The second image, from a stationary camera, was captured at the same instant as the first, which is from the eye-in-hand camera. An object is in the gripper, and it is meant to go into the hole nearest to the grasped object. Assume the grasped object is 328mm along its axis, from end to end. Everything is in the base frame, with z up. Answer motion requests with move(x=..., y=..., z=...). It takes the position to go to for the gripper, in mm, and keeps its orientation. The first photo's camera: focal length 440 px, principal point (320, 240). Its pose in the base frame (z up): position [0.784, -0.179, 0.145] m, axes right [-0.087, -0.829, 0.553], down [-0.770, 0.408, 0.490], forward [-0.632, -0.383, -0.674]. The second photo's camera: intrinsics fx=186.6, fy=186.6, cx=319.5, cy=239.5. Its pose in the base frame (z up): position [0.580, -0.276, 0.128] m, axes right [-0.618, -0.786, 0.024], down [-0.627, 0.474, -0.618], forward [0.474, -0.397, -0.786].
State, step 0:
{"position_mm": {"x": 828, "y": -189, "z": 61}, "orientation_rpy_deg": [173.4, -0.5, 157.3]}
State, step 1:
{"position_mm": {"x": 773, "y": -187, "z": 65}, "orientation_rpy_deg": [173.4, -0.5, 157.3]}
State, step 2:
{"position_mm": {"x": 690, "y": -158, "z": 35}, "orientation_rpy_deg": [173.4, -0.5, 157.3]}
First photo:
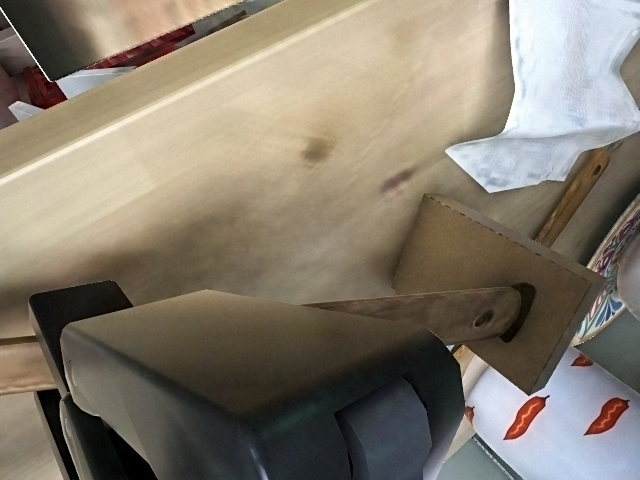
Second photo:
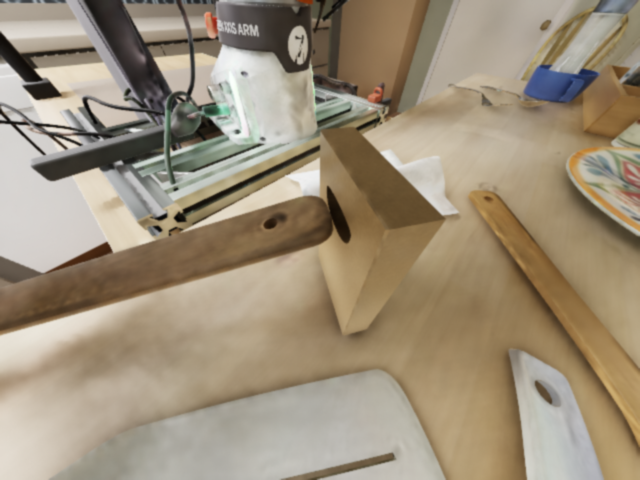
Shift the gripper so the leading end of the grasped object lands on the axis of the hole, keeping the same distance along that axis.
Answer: move(x=689, y=-158, z=35)

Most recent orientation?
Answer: [173.4, -0.5, 157.3]

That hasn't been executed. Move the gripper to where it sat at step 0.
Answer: move(x=828, y=-189, z=61)

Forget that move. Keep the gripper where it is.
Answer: move(x=690, y=-158, z=35)
